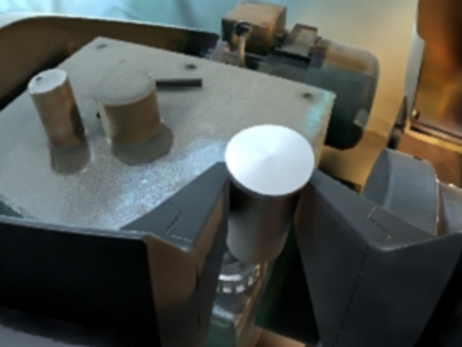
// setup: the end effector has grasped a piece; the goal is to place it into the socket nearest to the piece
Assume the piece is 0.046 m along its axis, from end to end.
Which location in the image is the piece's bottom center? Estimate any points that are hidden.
[255, 238]

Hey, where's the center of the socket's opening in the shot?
[228, 251]

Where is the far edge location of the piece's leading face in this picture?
[256, 213]

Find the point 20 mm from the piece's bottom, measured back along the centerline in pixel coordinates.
[260, 209]

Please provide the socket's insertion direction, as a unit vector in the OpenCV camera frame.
[-0.01, 0.73, 0.68]

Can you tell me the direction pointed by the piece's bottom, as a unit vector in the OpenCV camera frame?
[-0.03, 0.66, 0.75]

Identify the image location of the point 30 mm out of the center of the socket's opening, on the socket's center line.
[228, 204]

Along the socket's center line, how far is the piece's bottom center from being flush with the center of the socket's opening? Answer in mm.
12.2 mm

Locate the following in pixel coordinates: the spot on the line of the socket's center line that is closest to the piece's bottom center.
[228, 234]

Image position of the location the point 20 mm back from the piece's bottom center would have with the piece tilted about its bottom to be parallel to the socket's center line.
[259, 204]

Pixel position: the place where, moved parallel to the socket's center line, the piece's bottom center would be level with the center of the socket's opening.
[253, 255]

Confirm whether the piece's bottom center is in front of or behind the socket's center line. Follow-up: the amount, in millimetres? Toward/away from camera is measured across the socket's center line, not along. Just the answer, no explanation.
1.2 mm in front

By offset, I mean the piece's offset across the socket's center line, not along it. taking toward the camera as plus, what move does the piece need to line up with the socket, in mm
-1.2 mm

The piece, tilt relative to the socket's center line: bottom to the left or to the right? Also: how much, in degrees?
1 degree left

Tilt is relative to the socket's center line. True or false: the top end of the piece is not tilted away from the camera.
True

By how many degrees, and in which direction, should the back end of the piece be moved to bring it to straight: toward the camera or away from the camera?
5°, away from the camera

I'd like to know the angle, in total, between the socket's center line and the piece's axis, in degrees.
5
